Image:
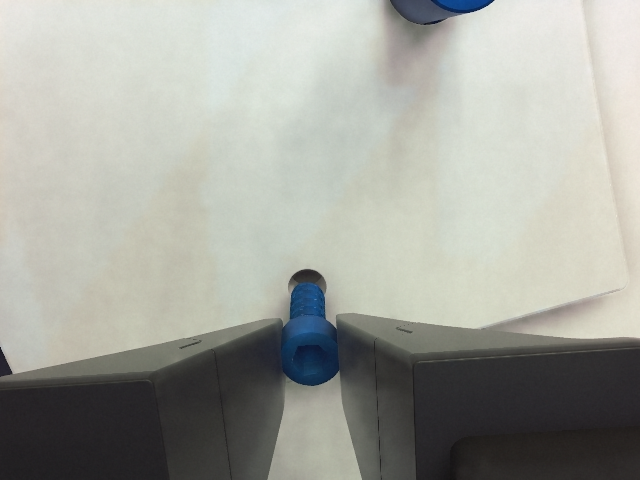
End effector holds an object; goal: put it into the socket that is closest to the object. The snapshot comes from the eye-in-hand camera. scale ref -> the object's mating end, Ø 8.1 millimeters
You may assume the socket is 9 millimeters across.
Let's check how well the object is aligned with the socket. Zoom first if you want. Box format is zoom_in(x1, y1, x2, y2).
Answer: zoom_in(230, 220, 380, 370)
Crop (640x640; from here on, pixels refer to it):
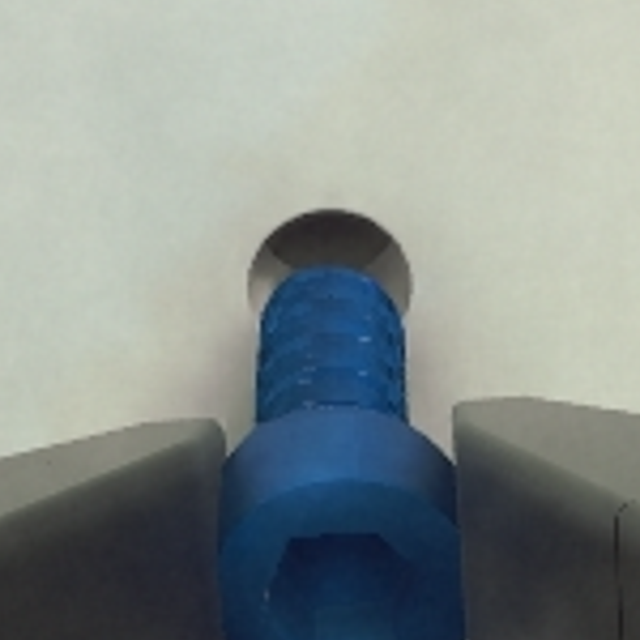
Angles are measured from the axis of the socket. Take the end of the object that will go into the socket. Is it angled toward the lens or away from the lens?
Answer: Toward the lens
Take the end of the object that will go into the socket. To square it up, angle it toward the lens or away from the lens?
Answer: Away from the lens
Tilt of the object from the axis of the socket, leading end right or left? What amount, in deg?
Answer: left, 1°
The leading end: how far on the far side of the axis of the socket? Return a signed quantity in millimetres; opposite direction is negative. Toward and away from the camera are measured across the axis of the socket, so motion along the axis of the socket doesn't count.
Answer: 1.6
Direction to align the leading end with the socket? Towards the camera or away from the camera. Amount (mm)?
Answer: towards, 1.6 mm
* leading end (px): (332, 328)
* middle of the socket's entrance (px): (329, 288)
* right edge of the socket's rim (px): (410, 286)
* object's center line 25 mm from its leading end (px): (343, 566)
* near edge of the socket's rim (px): (327, 212)
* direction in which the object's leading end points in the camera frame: [-0.04, -0.37, 0.93]
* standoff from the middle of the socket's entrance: 2.1 mm
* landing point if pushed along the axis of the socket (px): (331, 315)
